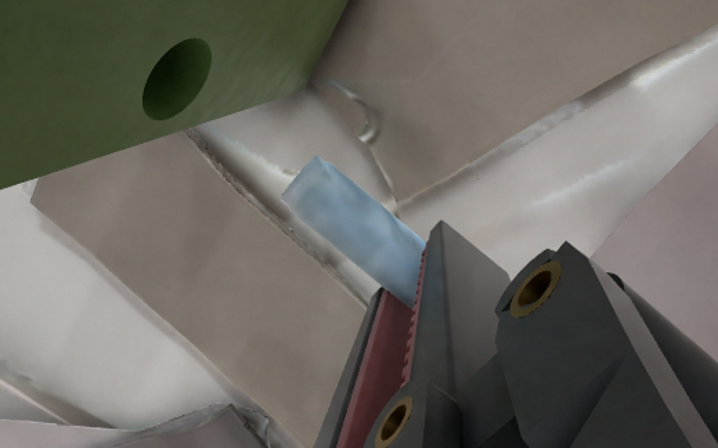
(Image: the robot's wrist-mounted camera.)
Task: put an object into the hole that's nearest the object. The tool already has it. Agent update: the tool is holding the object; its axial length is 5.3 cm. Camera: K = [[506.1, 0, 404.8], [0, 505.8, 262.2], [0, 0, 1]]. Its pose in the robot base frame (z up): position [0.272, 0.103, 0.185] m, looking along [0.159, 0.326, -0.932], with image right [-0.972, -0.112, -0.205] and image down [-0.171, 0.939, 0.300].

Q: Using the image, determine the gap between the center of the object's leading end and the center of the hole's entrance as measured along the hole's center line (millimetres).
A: 33 mm
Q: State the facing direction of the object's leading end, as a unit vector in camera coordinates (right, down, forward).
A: [-0.76, -0.63, -0.15]
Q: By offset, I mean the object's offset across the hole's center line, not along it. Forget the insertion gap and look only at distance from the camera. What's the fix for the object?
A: Move it toward the camera.
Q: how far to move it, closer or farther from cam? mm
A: closer, 6 mm
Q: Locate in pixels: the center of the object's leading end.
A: (297, 176)
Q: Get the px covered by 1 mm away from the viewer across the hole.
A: 2.4
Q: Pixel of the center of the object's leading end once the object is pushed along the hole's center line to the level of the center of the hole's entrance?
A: (188, 91)
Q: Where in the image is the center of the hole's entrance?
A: (178, 80)
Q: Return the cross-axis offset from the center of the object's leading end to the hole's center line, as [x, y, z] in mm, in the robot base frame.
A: [-1.3, -2.3, 5.6]
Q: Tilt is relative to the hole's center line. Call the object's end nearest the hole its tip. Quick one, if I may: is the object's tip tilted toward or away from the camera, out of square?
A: Toward
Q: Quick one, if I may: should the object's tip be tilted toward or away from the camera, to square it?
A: Away
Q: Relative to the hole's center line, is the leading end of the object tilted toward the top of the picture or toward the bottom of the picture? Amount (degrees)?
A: Up, 1°
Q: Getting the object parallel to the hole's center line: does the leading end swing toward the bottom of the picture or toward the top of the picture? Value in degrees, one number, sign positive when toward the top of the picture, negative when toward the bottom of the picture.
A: -1
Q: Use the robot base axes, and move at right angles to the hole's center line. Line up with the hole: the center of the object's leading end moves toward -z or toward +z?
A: +z
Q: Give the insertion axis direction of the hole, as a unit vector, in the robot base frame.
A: [0.87, -0.50, 0.00]
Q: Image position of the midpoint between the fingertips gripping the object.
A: (438, 292)
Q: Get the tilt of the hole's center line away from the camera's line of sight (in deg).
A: 62°
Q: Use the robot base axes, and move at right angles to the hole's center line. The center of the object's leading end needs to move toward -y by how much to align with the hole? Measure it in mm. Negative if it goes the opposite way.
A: 2
